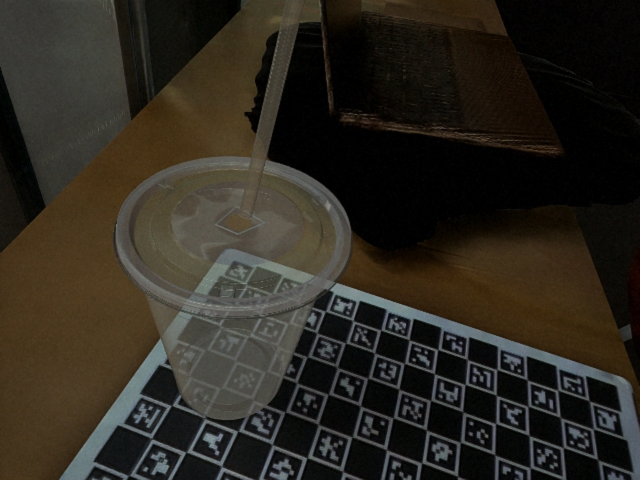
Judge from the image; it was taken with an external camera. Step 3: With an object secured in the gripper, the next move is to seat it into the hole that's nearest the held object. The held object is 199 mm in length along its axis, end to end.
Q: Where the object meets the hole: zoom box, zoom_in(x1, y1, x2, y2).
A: zoom_in(180, 150, 290, 260)
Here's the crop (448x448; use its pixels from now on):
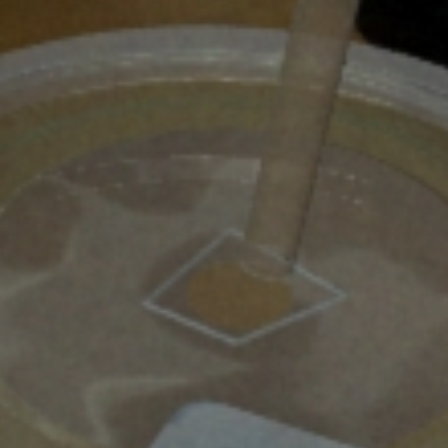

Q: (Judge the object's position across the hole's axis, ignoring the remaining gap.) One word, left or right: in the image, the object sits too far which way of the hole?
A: right

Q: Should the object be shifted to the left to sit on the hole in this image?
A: Yes

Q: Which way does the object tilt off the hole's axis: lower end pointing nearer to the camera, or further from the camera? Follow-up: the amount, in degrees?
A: 1 degree nearer
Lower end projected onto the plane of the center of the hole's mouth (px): (266, 278)
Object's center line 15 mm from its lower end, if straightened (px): (270, 149)
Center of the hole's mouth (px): (249, 282)

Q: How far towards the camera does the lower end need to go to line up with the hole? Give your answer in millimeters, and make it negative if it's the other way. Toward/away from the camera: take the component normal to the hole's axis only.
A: +0.9
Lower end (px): (266, 262)

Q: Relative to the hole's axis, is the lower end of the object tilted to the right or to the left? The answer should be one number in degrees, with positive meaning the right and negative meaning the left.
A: -9

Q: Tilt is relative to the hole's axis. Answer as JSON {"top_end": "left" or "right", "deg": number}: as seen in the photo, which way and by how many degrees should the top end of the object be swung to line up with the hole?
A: {"top_end": "left", "deg": 9}
